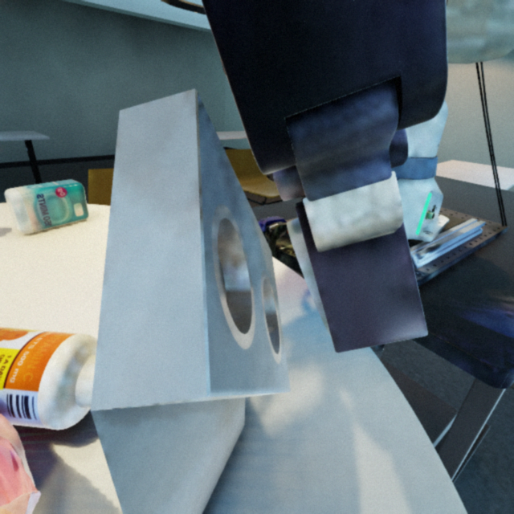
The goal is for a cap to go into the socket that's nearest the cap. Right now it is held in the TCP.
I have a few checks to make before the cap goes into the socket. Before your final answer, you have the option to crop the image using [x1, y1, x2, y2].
[60, 204, 370, 514]
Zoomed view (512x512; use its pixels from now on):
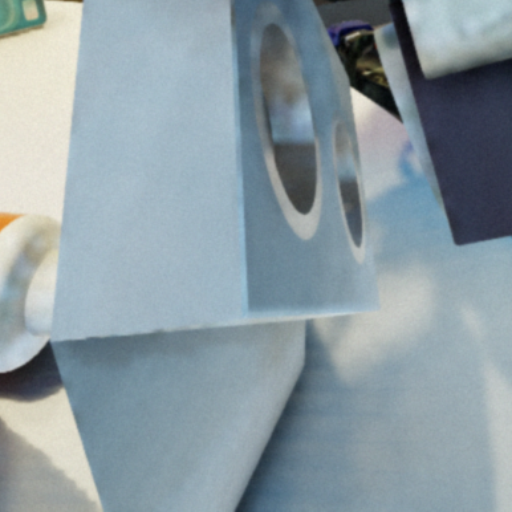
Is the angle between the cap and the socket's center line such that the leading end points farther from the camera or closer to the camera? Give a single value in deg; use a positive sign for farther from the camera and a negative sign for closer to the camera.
3
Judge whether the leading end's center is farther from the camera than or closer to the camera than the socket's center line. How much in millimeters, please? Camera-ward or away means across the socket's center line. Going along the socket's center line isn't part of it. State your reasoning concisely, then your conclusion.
Leading end at (412, 124), socket at (292, 117)
Gap along the axis ≈ 24.8 mm
Pushed straight in, it lands at (285, 146)
Its miss has a component of 11.1 px closer to the camera
Scale that way ≈ 1.19 px/mm
Offset = 11.1 / 1.19 = 9.3 mm
Final answer: Closer, 9.3 mm
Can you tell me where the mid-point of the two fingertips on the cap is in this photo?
(503, 175)
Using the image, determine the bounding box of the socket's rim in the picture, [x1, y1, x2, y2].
[259, 23, 316, 214]
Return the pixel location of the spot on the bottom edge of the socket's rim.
(308, 212)
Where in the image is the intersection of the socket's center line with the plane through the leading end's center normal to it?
(407, 96)
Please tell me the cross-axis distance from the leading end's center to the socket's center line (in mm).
10.9 mm
